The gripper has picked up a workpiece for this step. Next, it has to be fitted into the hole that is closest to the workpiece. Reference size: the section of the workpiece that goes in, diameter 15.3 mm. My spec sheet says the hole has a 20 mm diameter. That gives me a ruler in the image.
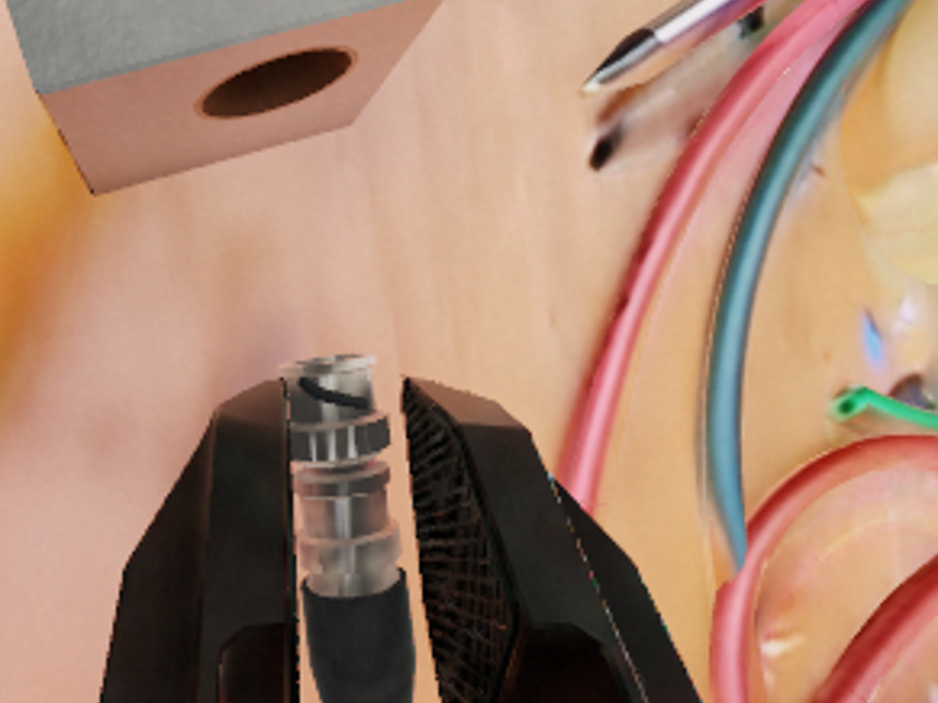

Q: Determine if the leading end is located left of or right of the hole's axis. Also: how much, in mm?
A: 3.3 mm left
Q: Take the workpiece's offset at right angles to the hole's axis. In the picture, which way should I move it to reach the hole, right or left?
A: right
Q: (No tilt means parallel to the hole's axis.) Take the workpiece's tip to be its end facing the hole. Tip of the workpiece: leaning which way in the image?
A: Right
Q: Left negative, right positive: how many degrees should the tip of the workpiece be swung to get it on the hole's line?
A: -9°
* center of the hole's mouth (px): (276, 86)
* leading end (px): (326, 359)
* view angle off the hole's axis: 74°
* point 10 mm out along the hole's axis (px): (298, 165)
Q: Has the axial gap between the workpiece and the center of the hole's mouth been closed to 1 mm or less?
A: no
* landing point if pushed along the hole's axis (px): (249, 88)
